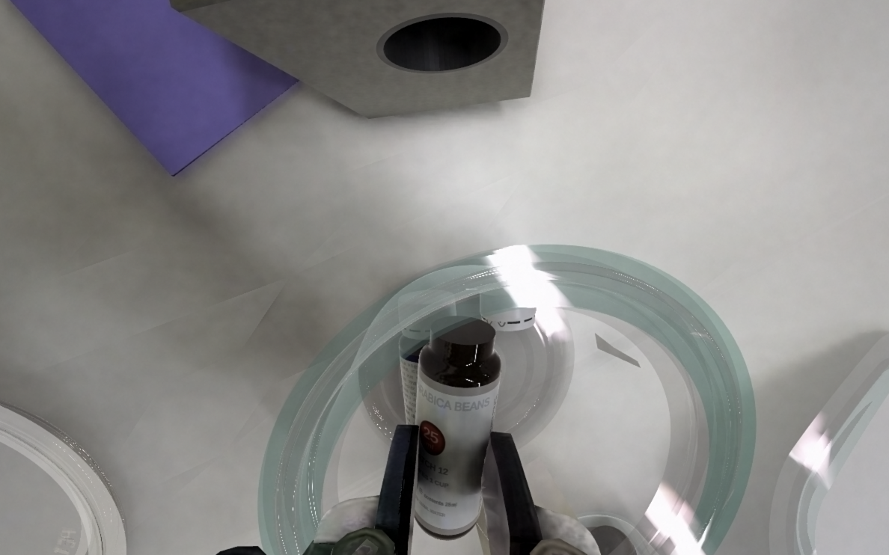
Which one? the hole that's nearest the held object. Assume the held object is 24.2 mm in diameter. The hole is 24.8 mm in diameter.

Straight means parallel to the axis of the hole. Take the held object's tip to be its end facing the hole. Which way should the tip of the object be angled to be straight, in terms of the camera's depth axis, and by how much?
Away from the camera, 6°
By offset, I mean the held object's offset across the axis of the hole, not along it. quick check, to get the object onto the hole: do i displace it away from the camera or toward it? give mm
toward the camera, 7 mm
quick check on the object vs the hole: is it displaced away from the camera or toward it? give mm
away from the camera, 7 mm
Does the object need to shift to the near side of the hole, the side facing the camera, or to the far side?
near
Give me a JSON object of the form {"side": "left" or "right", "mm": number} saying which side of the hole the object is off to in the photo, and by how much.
{"side": "right", "mm": 1}
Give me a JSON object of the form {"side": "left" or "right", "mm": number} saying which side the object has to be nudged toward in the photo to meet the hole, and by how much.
{"side": "left", "mm": 1}
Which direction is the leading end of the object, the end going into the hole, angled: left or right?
right
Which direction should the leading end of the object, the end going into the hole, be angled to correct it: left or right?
left
